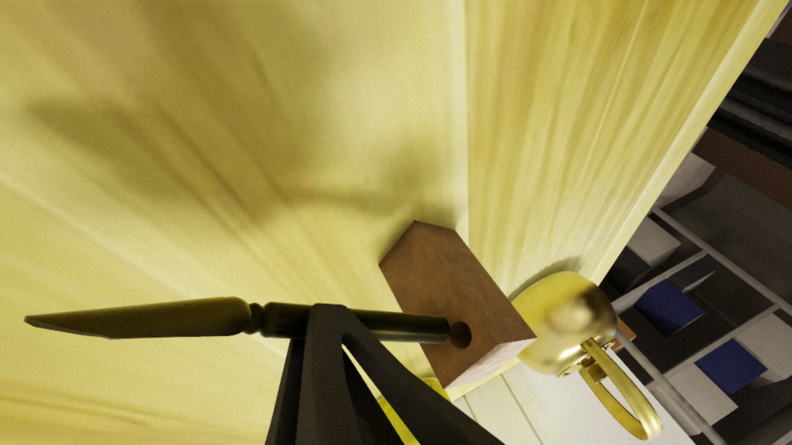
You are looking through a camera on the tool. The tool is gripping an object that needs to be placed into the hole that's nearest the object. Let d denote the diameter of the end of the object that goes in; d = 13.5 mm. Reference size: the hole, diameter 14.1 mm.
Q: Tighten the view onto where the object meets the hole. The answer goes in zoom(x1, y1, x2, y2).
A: zoom(350, 250, 490, 390)
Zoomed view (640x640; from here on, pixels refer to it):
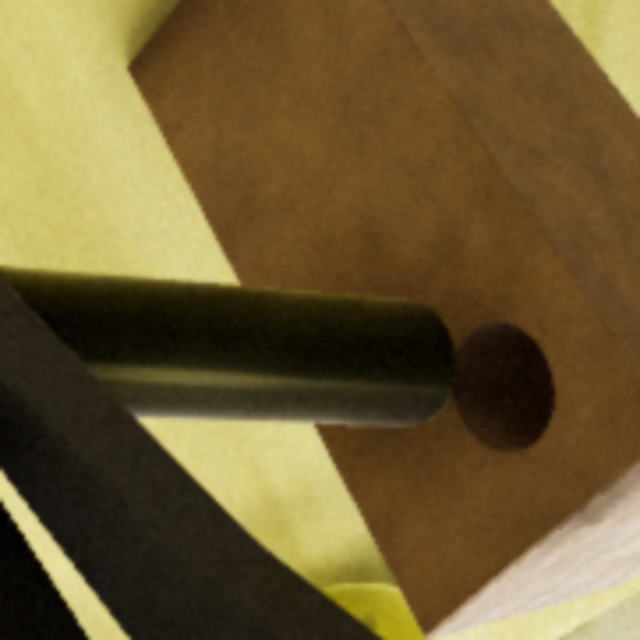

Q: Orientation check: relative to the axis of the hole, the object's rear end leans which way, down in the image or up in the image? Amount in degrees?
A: 4.0° up

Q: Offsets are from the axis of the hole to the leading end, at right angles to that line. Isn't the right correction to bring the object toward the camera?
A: Yes

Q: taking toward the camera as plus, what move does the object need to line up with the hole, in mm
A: +3.7 mm

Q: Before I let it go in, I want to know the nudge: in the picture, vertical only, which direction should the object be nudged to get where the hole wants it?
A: Down

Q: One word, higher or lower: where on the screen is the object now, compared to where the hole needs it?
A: higher

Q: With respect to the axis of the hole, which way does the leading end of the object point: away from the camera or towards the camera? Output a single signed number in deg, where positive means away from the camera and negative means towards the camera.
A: -0.1

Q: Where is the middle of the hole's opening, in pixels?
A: [501, 386]

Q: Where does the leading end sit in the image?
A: [411, 362]

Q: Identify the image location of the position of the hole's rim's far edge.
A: [451, 391]

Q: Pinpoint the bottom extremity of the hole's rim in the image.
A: [511, 453]

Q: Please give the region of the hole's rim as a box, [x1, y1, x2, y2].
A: [451, 321, 554, 452]

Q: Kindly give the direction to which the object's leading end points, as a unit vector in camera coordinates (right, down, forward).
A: [0.72, 0.23, 0.66]

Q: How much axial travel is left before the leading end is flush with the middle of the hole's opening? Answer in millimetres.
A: 11.3 mm

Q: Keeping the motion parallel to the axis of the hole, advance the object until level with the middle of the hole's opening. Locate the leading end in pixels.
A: [471, 357]

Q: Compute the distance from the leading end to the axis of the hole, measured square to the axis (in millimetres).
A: 5.1
